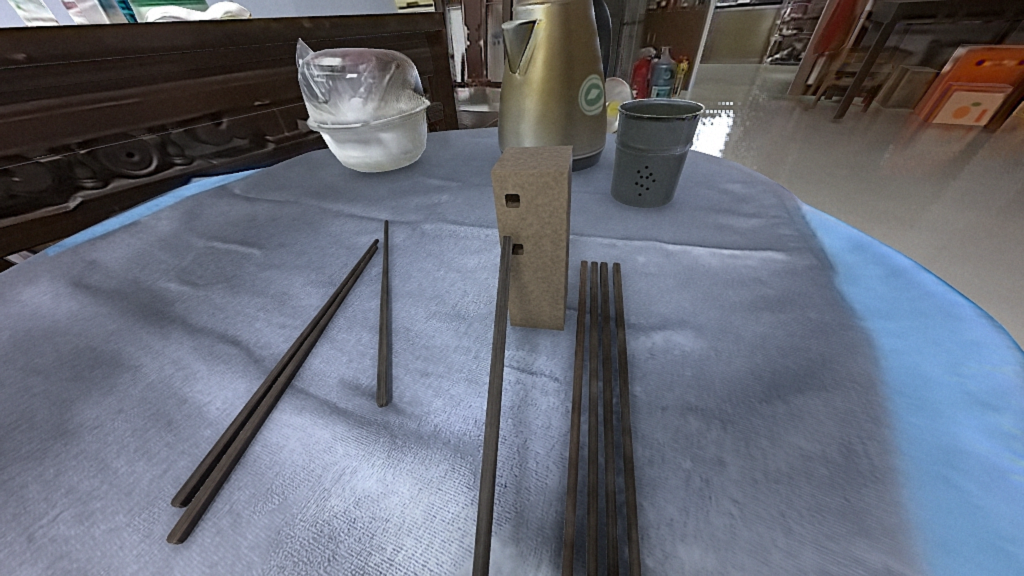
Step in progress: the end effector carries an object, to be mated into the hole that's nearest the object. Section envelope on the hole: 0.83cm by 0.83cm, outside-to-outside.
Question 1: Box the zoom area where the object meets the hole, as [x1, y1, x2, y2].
[460, 220, 560, 320]
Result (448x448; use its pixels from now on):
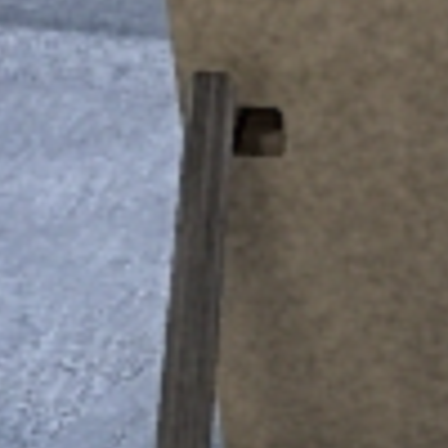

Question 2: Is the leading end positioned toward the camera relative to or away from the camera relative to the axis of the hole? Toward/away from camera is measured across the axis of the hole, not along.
Toward

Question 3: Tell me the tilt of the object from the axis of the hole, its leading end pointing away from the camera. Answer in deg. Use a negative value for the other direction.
-12

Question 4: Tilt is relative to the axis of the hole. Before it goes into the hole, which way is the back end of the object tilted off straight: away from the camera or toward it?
The back end is tilted 12° away from the camera.

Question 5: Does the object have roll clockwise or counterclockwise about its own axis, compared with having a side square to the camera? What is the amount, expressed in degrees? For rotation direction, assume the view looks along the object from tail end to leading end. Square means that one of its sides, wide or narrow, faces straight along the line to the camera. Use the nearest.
Unclear from this view: probably between 16 deg clockwise and 12 deg counterclockwise. A closer look or another angle would help.

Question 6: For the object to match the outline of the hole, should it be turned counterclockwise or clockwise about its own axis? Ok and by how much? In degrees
Hard to tell from this view: probably between 3 deg clockwise and 26 deg counterclockwise. A closer look or another angle would help.

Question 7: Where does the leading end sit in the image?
(212, 81)

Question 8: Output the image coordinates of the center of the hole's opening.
(255, 131)

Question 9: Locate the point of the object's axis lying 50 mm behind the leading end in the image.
(186, 409)

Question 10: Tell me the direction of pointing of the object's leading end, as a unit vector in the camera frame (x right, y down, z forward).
[0.05, -0.83, 0.56]

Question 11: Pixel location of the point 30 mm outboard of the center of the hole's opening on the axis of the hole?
(209, 267)

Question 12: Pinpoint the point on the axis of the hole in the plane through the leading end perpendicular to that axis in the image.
(250, 144)

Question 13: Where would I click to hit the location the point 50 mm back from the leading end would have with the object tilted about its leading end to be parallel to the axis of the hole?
(114, 329)

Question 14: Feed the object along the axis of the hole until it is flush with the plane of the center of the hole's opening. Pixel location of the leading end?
(217, 69)

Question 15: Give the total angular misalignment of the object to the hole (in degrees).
17 deg
